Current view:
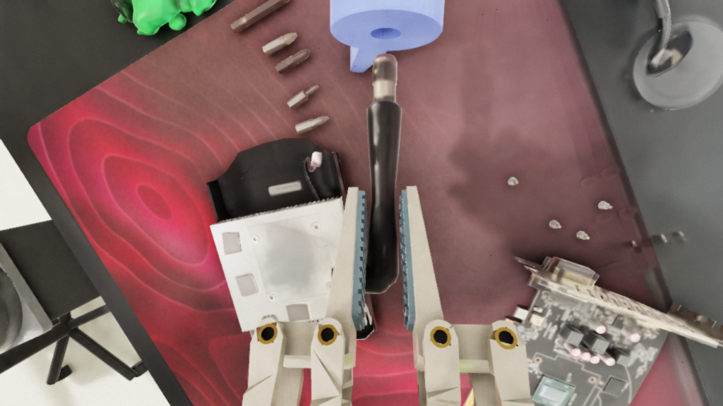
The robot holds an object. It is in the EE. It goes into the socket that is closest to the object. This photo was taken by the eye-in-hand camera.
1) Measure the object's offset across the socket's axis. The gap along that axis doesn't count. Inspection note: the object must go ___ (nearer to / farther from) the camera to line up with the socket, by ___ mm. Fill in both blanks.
Farther from, 3.9 mm
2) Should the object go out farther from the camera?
Yes
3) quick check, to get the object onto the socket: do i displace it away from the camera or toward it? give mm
away from the camera, 3.9 mm
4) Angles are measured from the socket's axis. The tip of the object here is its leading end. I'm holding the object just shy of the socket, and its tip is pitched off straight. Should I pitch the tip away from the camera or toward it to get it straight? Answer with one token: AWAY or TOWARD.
TOWARD
